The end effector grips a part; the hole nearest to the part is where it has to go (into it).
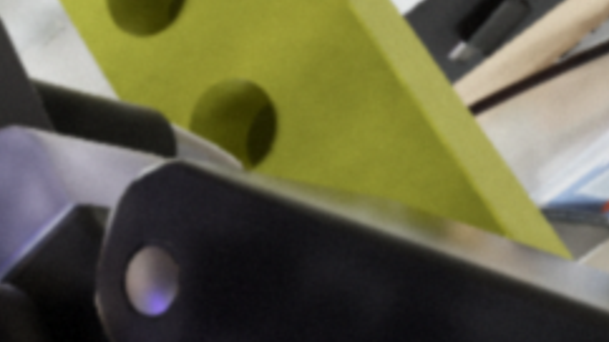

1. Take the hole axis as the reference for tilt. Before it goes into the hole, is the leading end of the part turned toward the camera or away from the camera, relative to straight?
toward
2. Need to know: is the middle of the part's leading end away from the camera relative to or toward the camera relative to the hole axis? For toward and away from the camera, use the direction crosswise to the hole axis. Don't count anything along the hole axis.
toward
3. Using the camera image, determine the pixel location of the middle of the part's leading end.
(233, 174)
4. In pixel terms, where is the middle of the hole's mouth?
(232, 126)
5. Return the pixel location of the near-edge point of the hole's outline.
(276, 136)
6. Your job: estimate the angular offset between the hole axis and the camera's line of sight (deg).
27°
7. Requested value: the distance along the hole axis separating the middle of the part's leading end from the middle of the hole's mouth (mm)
2.0 mm
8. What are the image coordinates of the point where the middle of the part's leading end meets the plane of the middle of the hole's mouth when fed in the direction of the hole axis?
(240, 175)
